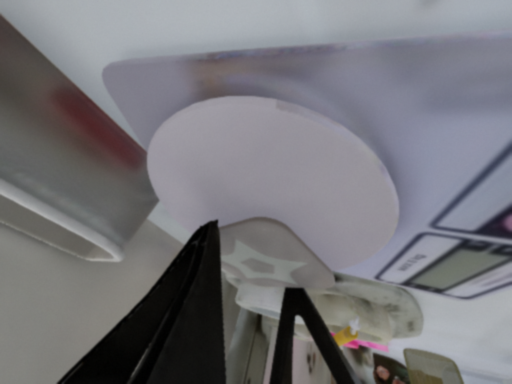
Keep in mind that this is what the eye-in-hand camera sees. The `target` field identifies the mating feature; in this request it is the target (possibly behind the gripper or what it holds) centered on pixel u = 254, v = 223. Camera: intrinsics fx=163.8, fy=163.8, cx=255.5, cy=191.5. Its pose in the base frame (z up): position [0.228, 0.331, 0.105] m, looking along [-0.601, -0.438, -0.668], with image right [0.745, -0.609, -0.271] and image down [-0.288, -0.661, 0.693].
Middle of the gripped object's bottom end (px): (260, 256)
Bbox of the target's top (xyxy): [145, 99, 398, 273]
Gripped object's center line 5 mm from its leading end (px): (258, 264)
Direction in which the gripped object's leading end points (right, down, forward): [0.22, -0.71, 0.67]
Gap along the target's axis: 4.3 mm
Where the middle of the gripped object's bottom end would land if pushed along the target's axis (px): (262, 250)
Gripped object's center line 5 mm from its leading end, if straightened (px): (258, 263)
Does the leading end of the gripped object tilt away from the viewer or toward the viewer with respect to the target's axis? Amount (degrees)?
0°
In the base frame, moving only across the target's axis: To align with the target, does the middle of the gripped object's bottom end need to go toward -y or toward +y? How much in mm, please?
27.1 mm +y
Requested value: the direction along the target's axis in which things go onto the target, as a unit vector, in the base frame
[0.00, 0.00, -1.00]
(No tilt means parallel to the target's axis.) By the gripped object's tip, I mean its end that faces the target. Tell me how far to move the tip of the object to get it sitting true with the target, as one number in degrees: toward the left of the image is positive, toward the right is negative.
-3°
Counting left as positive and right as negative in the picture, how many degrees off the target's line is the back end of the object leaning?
-3°
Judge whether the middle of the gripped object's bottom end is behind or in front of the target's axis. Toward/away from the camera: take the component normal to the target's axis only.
Behind
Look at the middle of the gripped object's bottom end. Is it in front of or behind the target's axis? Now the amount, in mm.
29.8 mm behind
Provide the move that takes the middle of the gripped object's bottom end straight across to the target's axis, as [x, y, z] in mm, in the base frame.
[15.3, 27.1, 0.0]
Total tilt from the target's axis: 3°
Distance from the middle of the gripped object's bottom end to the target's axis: 31.2 mm
